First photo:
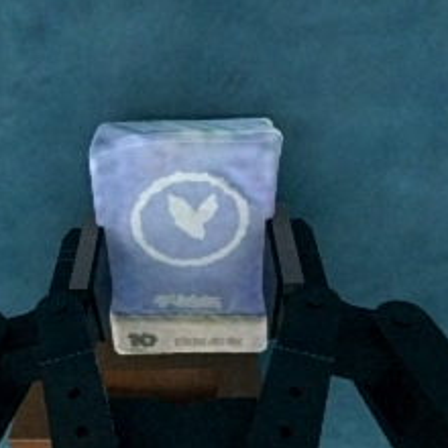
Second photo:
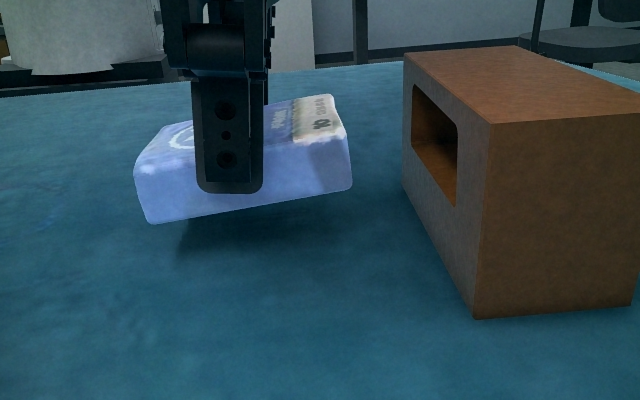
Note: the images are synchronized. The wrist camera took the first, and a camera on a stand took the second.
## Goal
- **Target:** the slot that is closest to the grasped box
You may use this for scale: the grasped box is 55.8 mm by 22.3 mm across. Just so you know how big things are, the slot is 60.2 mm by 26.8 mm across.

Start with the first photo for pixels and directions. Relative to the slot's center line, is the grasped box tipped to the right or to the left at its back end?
right
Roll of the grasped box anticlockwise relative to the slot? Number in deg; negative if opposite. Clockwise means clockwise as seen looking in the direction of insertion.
0
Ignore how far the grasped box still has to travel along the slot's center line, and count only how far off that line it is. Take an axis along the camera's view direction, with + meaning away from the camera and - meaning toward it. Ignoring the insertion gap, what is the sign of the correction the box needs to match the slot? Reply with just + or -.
-
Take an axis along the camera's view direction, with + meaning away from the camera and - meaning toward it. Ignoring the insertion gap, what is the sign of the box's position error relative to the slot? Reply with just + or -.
+
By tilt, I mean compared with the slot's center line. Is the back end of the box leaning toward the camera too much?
No
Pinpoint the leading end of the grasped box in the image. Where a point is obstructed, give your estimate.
[187, 337]
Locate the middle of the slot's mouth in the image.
[144, 394]
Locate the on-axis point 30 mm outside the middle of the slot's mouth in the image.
[136, 342]
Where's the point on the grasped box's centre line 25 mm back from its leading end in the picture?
[186, 279]
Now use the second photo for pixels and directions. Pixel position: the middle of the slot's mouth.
[431, 137]
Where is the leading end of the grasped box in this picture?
[343, 135]
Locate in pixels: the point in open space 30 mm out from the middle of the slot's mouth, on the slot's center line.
[346, 144]
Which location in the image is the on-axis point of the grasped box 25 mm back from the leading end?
[280, 147]
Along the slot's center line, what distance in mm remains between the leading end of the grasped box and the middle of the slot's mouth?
29.1 mm
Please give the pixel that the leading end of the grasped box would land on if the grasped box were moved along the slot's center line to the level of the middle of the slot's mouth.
[418, 129]
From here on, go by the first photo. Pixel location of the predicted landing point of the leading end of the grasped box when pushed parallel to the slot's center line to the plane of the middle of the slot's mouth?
[190, 388]
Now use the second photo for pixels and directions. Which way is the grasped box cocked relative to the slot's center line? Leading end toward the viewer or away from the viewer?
toward
